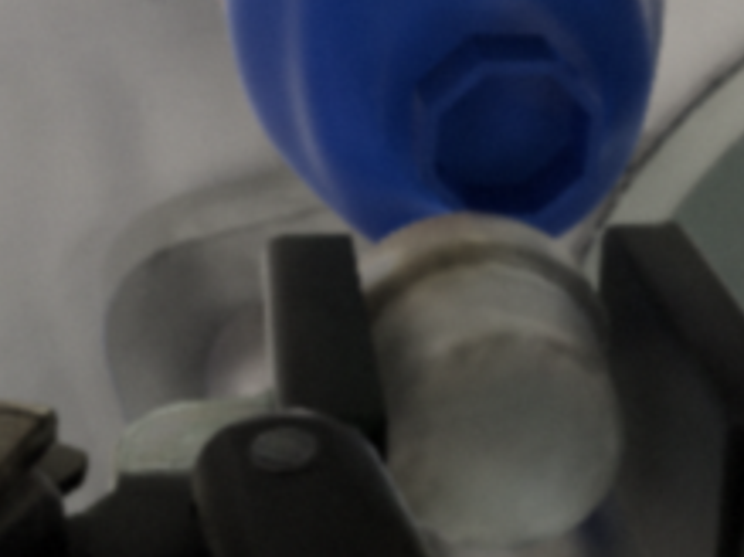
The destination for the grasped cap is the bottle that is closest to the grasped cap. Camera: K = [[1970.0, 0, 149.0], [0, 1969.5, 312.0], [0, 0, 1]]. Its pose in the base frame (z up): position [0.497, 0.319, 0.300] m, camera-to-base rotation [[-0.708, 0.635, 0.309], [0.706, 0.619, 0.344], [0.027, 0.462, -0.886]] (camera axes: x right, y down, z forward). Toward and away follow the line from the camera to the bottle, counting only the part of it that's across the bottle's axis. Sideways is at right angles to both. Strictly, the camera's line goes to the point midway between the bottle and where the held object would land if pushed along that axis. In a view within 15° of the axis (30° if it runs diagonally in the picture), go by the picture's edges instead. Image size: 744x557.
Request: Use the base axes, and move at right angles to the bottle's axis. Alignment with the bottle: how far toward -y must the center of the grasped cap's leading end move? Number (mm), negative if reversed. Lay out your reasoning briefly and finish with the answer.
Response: Move to the right ≈ 11.7 mm, along [-0.94, 0.35, 0.00]
Move further from the camera ≈ -1.0 mm, along [0.35, 0.94, 0.00]
y: 11.7 × 0.35 + -1.0 × 0.94 = 3.2 mm
Final answer: -3.2
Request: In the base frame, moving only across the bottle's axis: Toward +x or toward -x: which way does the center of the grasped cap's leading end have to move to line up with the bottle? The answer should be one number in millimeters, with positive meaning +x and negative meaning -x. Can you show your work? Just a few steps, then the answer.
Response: Move to the right ≈ 11.7 mm, along [-0.94, 0.35, 0.00]
Move further from the camera ≈ -1.0 mm, along [0.35, 0.94, 0.00]
x: 11.7 × -0.94 + -1.0 × 0.35 = -11.3 mm
Final answer: -11.3
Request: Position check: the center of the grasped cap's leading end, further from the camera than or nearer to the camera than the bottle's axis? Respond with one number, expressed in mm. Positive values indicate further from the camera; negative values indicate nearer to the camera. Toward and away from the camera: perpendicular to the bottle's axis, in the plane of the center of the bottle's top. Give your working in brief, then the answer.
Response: Leading end at (461, 341), bottle at (512, 146)
Gap along the axis ≈ 31.3 mm
Pushed straight on, it lands at (411, 198)
Its miss has a component of 8.7 px further from the camera
Scale that way ≈ 8.68 px/mm
Offset = 8.7 / 8.68 = 1.0 mm
Final answer: 1.0
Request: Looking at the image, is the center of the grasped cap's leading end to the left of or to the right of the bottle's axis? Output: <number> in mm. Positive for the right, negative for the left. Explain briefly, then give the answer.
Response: Leading end at (461, 341), bottle at (512, 146)
Gap along the axis ≈ 31.3 mm
Pushed straight on, it lands at (411, 198)
Its miss has a component of 114.1 px to the left
Scale that way ≈ 9.77 px/mm
Offset = 114.1 / 9.77 = 11.7 mm
Final answer: -11.7
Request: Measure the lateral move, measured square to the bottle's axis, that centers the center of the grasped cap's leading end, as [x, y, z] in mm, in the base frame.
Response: [-11.3, 3.1, 0.0]
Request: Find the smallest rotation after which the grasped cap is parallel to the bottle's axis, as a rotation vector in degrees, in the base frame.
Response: [-7, 4, 0]
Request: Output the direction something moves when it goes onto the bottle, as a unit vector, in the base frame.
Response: [0.00, 0.00, -1.00]
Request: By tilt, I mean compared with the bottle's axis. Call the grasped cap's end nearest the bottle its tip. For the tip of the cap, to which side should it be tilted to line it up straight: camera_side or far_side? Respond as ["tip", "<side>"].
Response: ["tip", "camera_side"]
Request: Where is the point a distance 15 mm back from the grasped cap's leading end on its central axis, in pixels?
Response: (487, 404)
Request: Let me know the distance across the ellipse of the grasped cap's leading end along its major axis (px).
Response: 278
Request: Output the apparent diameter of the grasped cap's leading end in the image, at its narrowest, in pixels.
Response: 253
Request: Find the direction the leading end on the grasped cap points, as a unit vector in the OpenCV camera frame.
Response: [0.00, -0.34, 0.94]
